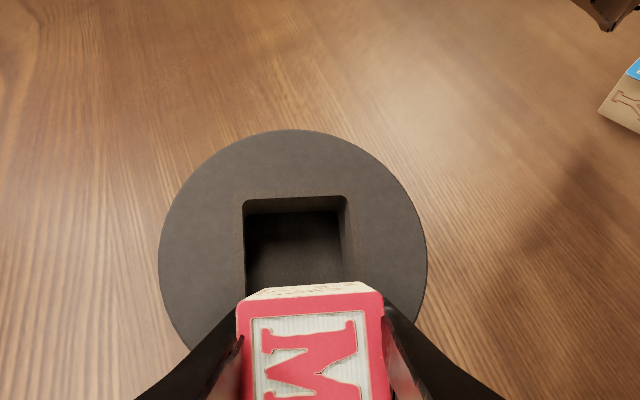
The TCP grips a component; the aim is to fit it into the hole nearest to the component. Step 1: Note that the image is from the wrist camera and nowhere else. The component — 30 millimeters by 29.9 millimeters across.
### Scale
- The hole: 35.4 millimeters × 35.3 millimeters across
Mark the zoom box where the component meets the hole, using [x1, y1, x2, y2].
[100, 60, 440, 400]
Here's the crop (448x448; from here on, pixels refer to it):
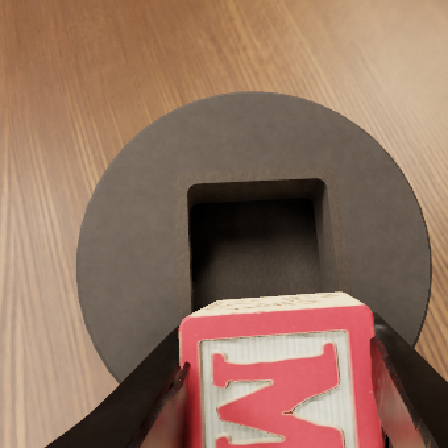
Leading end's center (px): (284, 369)
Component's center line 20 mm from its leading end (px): (282, 394)
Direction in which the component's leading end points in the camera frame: [0.00, 0.15, 0.99]

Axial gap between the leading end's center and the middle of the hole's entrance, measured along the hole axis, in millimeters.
Hard to tell from nearly end-on: roughly 5 to 19 mm. A side view would settle it.
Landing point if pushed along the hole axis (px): (278, 367)

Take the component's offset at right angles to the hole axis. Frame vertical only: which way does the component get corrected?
Toward the top

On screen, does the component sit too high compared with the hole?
No

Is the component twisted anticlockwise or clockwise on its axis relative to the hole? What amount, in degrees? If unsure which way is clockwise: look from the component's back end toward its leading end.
1 deg clockwise

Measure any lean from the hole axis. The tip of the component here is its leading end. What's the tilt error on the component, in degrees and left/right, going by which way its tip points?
9° right

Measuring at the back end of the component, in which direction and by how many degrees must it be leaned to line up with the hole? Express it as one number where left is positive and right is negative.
-9°

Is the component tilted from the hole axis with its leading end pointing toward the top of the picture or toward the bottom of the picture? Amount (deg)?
9 deg up
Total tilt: 13 deg
